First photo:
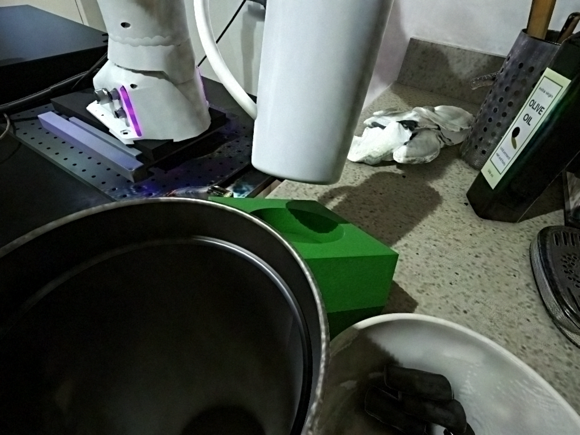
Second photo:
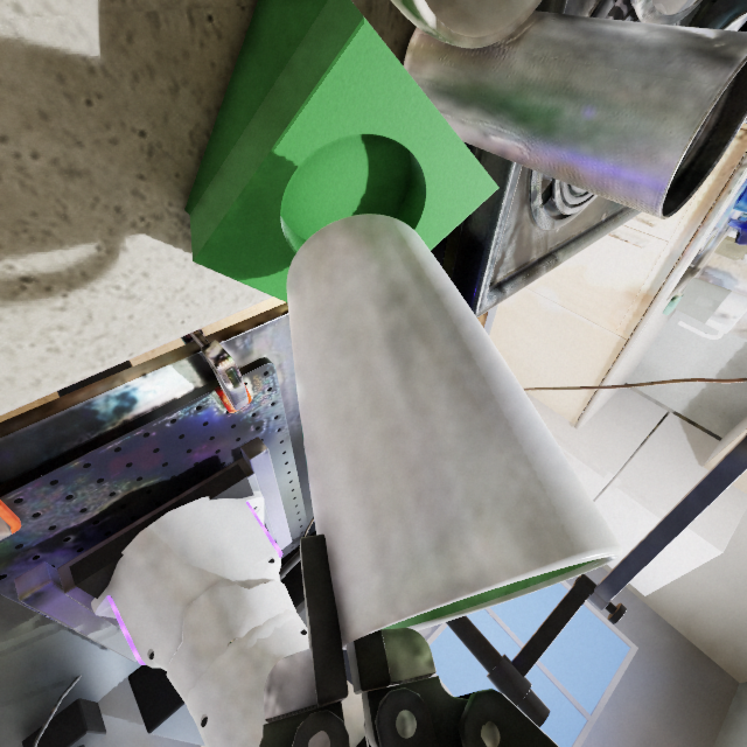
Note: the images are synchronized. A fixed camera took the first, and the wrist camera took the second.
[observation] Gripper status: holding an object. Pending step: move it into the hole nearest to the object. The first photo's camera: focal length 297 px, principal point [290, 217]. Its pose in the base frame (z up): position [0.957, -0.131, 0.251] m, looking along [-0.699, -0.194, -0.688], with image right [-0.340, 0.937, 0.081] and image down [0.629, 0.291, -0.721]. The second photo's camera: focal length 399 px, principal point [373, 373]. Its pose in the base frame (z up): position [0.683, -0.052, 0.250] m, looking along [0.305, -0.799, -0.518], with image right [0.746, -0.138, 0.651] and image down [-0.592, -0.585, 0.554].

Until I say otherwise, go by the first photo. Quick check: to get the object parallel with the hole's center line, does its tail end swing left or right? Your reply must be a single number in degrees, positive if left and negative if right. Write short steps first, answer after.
Leading end at [295, 173]
50 mm back along its center line: [308, 108]
If it were straight, that would be at [304, 107]
The difference has a component of 4.0 px right
At about 1.33 px/mm, that's 4.0 / 1.33 = 3.0 mm
Its tail end leans asin(3.0 / 50) = 3° that way, so its leading end points left
Final answer: 3

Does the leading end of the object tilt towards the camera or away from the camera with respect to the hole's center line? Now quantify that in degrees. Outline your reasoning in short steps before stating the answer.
If it were straight, the object would be seen about 81° from end-on
It's seen about 81° from end-on
Its tail end leans 81 - 81 = 0°
Final answer: 0°

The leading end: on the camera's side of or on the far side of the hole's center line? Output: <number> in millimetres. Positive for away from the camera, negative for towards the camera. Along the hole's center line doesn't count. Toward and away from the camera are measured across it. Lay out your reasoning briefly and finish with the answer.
The first photo: leading end at [295, 173], hole at [295, 223]
The second photo: leading end at [357, 276], hole at [355, 213]
Let g be the gap along the axis, d the offset away from the first photo's camera, and s the offset to the right in the first photo
s ≈ -6.0 mm
In the first photo it looks 39.0 mm out along the axis: 0.95 g + 0.31 d = 39.0
In the second photo it looks -11.7 mm across the axis (right is positive): -1.0 d - 0.03 s = -11.7
Solving: g = 37.2 mm, d = 11.9 mm
Final answer: 11.9

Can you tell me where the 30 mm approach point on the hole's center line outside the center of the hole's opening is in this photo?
[301, 186]

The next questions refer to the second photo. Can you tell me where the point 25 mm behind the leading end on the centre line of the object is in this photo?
[370, 310]

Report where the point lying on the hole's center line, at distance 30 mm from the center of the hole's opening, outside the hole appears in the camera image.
[370, 248]

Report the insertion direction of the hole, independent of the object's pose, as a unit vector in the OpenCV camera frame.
[-0.28, -0.81, 0.52]

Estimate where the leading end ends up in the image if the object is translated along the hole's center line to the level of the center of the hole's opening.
[340, 231]

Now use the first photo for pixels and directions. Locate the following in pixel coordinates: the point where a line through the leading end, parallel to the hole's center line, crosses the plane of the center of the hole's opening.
[288, 217]

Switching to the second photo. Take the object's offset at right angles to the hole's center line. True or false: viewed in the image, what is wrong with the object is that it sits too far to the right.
False

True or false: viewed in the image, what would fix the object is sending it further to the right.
True
